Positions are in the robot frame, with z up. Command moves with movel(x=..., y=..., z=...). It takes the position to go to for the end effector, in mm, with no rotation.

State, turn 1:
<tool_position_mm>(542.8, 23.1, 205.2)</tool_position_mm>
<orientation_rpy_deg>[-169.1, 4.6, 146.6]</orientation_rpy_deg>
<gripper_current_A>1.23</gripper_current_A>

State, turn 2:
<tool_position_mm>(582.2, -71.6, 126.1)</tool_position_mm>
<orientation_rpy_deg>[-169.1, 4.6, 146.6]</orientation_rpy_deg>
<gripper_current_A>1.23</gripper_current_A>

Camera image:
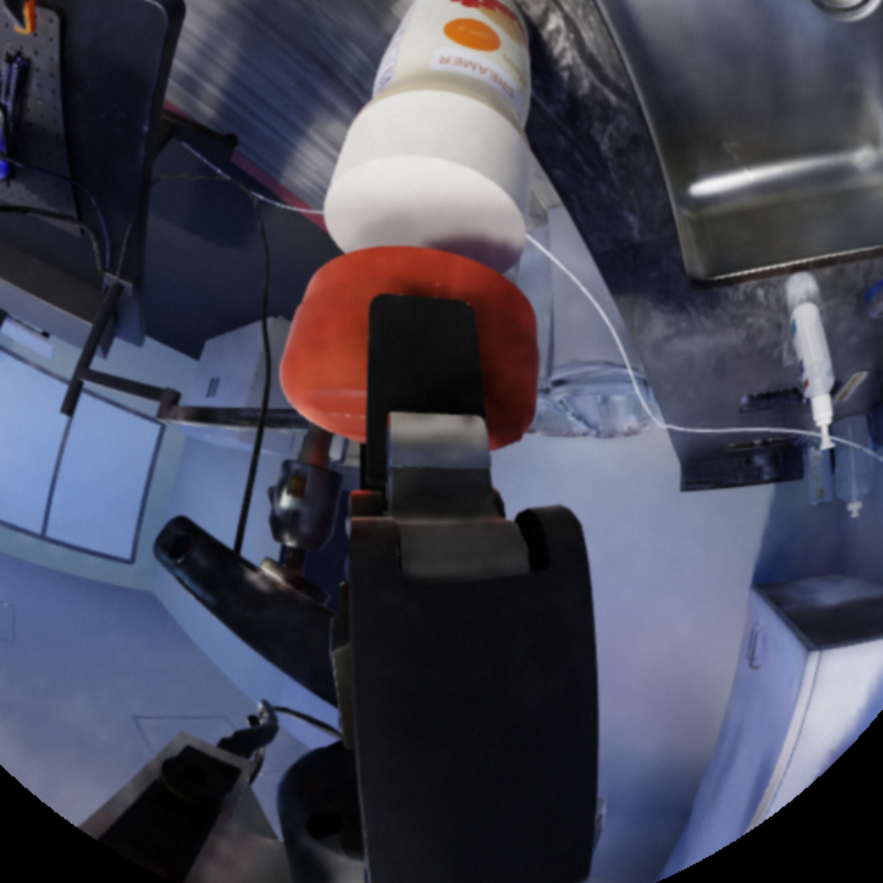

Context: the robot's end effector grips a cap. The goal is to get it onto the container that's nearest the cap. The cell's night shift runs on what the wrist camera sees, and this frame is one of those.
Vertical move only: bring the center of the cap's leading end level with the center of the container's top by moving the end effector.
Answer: movel(x=582.2, y=-71.6, z=100.7)
